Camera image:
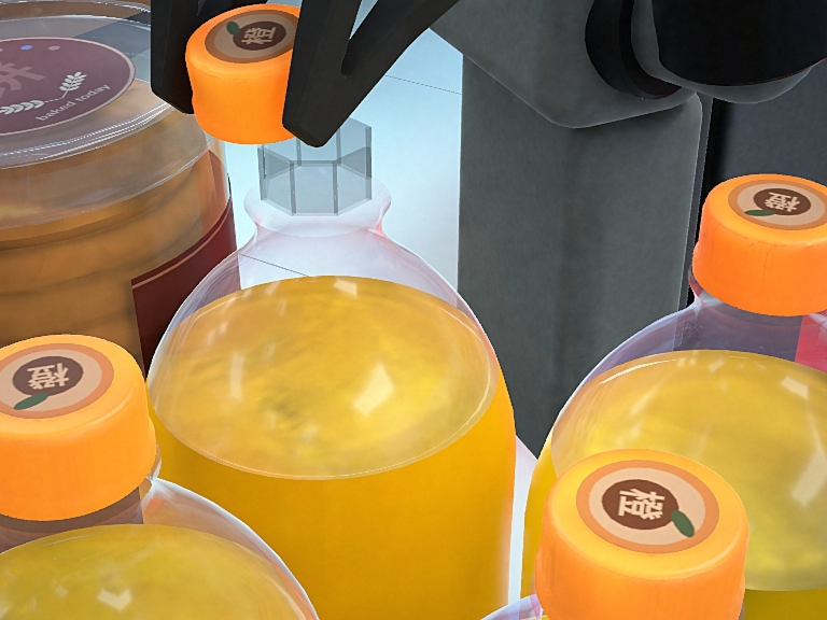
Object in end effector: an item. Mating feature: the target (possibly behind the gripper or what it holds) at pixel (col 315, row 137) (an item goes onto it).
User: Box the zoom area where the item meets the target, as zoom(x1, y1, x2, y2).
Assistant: zoom(100, 0, 430, 330)
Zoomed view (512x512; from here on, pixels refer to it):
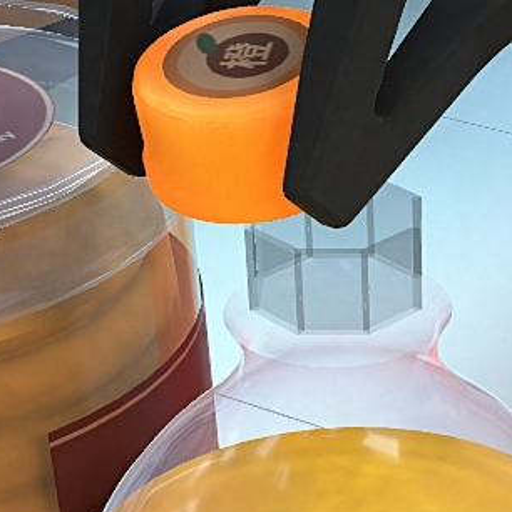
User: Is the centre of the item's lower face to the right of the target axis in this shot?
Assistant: no
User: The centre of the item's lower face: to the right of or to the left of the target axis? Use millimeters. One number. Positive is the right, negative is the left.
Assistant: -9.9
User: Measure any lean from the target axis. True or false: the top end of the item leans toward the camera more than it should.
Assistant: True
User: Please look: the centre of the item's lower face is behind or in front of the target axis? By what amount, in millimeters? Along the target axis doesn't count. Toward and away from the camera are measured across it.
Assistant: behind, 3.4 mm
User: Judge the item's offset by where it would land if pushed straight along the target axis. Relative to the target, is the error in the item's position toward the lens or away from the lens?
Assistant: Away from the lens
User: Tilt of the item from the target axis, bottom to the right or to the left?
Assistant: right
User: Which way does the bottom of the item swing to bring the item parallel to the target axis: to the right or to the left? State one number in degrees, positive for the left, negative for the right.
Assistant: 7
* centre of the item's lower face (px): (260, 157)
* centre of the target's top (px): (334, 212)
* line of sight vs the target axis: 64°
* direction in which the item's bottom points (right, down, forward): [0.10, 0.74, 0.67]
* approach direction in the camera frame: [0.00, 0.84, 0.55]
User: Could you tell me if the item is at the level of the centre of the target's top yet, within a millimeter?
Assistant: no
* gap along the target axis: 7.3 mm
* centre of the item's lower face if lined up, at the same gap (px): (332, 165)
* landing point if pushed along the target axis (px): (263, 204)
